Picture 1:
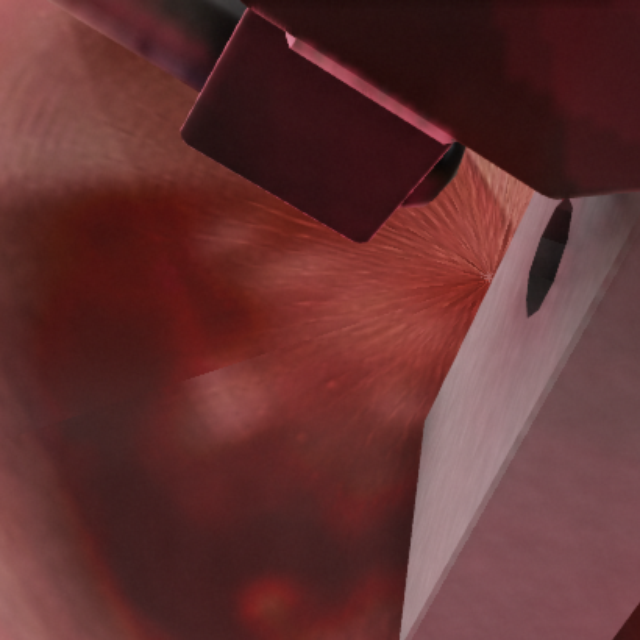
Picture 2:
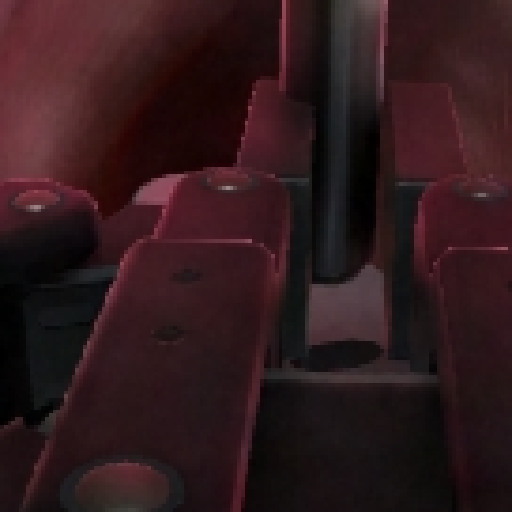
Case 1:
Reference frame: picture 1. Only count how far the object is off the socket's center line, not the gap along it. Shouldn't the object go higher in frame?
No
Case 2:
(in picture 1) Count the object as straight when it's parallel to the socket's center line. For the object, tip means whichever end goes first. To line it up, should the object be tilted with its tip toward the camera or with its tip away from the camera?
Tilt it 2.9° with its tip toward the camera.
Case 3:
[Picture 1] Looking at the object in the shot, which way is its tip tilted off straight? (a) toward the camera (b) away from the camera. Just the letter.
b
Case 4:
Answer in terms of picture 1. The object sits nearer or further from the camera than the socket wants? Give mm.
Nearer, 6 mm.
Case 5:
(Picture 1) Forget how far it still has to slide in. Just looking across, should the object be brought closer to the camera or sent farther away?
farther away
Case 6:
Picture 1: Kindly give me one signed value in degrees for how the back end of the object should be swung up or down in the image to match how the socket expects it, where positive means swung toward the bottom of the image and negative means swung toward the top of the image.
+12.7°
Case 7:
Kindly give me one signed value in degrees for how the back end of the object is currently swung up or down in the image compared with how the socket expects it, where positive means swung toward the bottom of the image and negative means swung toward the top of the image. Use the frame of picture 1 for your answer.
-12.7°
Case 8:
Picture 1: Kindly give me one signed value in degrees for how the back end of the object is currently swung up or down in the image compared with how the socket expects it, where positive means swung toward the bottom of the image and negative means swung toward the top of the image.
-12.7°
